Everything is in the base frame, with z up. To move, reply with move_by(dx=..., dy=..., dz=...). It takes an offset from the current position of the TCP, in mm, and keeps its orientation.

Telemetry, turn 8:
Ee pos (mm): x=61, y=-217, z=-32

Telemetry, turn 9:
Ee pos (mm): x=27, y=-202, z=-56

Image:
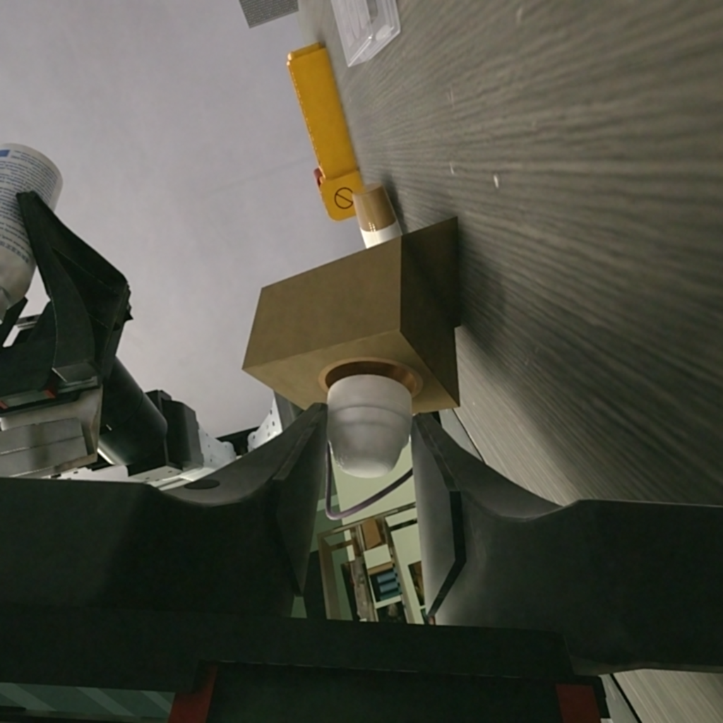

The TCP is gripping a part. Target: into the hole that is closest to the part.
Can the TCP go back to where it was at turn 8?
move_by(dx=34, dy=-15, dz=24)
